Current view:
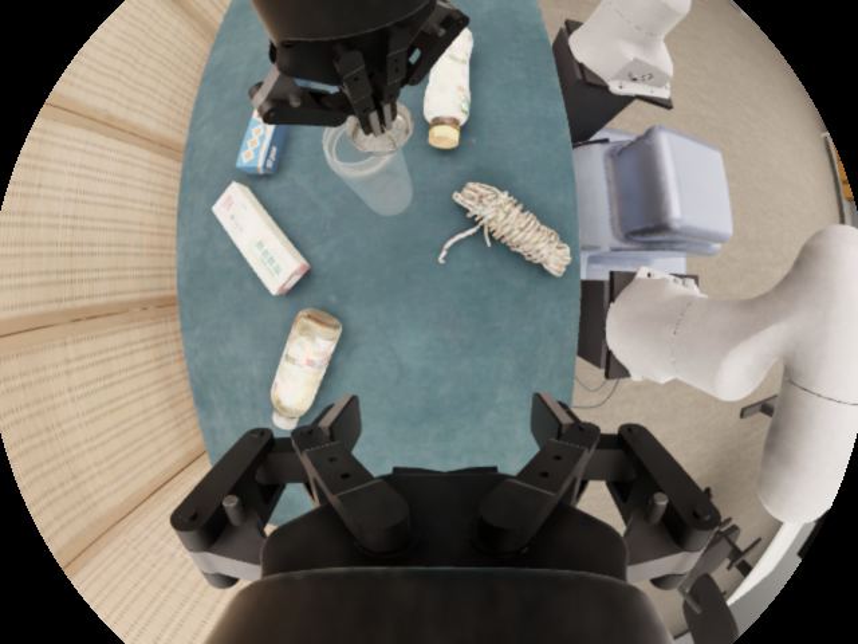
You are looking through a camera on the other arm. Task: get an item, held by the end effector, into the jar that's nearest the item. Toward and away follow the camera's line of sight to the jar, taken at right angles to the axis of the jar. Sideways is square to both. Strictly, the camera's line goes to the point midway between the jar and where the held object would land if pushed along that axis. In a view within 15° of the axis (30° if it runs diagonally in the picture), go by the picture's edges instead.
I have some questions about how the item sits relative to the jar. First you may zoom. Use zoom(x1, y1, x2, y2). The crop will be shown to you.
zoom(260, 20, 470, 230)
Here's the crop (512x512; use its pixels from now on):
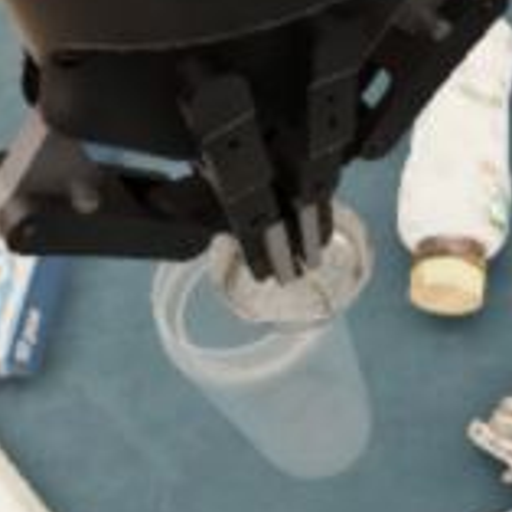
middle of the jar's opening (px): (230, 280)
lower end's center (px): (294, 277)
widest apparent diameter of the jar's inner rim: 156 px
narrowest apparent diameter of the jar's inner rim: 124 px
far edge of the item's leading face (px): (270, 231)
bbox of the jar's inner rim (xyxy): [157, 217, 306, 347]
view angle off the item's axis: 29°
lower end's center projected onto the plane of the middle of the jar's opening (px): (296, 282)

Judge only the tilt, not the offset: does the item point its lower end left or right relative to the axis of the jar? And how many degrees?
left, 5°

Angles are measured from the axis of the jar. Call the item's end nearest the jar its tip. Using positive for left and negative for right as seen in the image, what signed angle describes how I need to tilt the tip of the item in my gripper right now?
-5°

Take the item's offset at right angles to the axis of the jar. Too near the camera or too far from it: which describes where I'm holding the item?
Too near the camera.

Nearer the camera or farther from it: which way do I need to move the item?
Farther from it.
